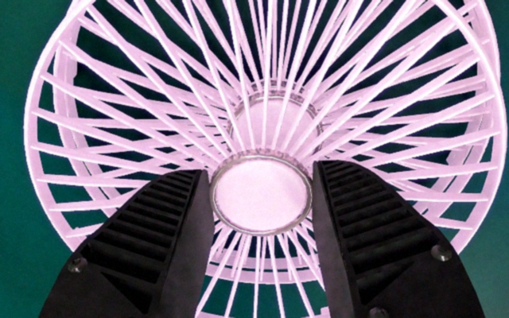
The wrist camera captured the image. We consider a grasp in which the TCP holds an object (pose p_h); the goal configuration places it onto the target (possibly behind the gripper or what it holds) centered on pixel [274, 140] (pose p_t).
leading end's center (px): (261, 174)
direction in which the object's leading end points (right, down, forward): [0.03, -0.55, 0.83]
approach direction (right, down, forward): [0.01, -0.53, 0.85]
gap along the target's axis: 5.5 mm
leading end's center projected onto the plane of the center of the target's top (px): (261, 165)
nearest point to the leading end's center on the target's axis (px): (275, 149)

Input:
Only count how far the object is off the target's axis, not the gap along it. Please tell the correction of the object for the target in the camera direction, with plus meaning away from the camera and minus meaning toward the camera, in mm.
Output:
-9.4 mm

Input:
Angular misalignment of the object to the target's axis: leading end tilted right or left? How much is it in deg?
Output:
1.3° right

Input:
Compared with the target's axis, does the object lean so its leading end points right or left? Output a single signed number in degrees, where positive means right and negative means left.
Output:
1.3

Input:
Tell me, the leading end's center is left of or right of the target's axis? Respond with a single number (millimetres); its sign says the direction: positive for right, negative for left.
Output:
-4.4

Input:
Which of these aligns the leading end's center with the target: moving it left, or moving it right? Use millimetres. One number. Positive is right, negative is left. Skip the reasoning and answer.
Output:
4.4

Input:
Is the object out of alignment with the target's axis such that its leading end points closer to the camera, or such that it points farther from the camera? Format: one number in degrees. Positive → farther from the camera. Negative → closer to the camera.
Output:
-1.4

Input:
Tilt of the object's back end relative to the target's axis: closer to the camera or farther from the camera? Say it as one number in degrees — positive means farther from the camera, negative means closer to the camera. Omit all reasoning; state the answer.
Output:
1.4
